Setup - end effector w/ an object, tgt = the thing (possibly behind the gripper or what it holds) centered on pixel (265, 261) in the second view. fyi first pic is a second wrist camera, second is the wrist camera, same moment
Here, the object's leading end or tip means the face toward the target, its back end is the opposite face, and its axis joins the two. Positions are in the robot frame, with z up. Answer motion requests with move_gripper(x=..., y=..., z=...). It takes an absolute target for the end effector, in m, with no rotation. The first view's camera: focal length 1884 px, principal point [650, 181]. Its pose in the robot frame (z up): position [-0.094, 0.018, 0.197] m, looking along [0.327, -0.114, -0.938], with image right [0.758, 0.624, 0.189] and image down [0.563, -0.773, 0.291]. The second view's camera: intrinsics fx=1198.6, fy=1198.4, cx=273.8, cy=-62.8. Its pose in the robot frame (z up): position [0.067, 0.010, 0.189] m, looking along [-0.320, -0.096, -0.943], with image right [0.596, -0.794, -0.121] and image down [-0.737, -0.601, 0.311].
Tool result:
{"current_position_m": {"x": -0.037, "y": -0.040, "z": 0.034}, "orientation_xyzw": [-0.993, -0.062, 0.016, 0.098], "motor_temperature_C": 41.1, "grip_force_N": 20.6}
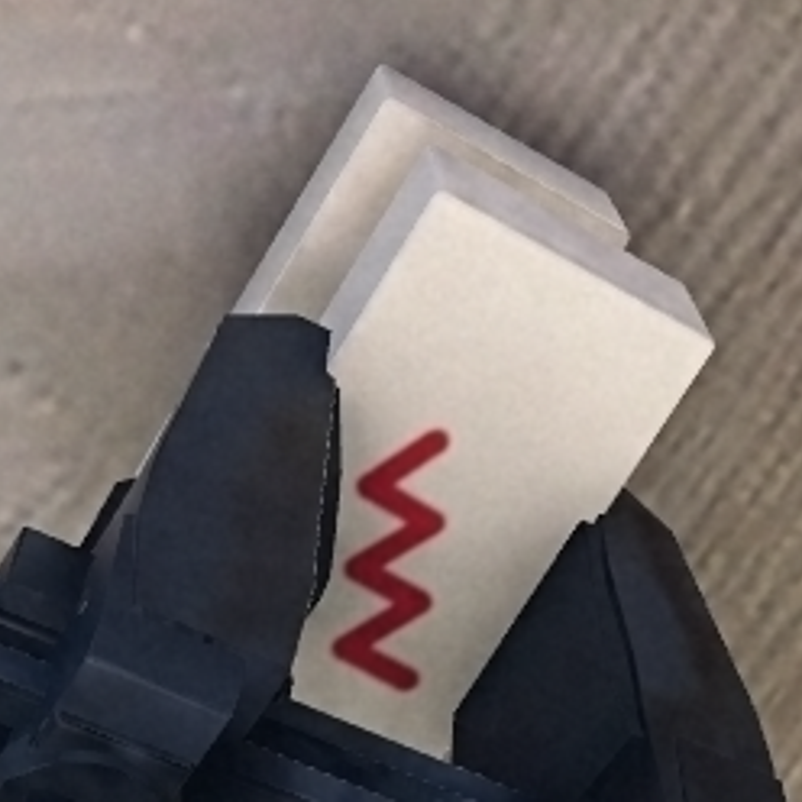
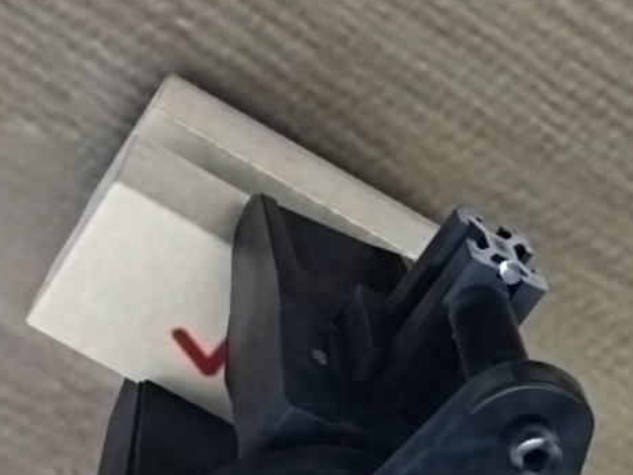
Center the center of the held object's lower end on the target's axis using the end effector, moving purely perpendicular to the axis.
move_gripper(x=-0.039, y=-0.041, z=0.034)

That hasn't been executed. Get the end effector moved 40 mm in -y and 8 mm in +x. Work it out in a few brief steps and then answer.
Now at {"x": -0.037, "y": -0.040, "z": 0.034}
Move by {"x": 0.008, "y": -0.040, "z": 0.000}
x: -0.037 + 0.008 = -0.029
y: -0.040 - 0.040 = -0.080
z: 0.034 + 0.000 = 0.034
So: move_gripper(x=-0.029, y=-0.080, z=0.034)
